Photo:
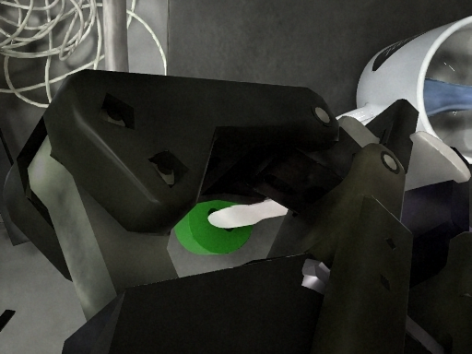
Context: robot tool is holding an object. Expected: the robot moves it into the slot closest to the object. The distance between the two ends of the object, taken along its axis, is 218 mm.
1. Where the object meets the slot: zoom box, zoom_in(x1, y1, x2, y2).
zoom_in(150, 160, 250, 260)
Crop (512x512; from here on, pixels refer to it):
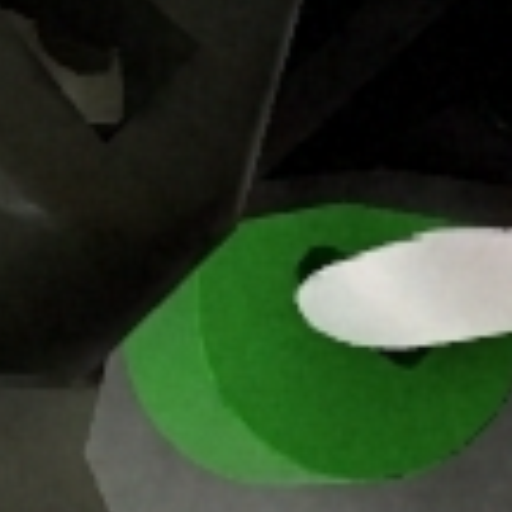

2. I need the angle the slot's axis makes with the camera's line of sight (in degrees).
17

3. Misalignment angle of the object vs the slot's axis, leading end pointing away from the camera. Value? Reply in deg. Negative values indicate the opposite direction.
0

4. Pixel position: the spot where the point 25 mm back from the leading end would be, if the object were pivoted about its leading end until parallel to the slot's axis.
(373, 304)

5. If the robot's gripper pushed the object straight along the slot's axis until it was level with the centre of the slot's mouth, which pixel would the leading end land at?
(312, 321)

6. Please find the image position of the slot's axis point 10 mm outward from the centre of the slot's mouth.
(389, 297)

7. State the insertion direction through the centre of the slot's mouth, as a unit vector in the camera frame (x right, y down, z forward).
[-0.31, 0.16, 0.94]

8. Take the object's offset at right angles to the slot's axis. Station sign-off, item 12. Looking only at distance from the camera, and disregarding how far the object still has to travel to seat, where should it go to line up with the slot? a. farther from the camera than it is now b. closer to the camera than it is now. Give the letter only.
a

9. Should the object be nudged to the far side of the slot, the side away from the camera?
Yes

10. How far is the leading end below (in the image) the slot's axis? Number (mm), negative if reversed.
0.3

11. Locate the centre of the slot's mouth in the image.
(366, 303)

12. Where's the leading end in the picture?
(316, 320)

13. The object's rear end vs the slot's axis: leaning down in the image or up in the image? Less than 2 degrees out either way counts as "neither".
neither

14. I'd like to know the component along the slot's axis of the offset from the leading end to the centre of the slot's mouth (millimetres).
2.2

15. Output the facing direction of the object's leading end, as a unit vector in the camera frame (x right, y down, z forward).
[-0.31, 0.16, 0.94]
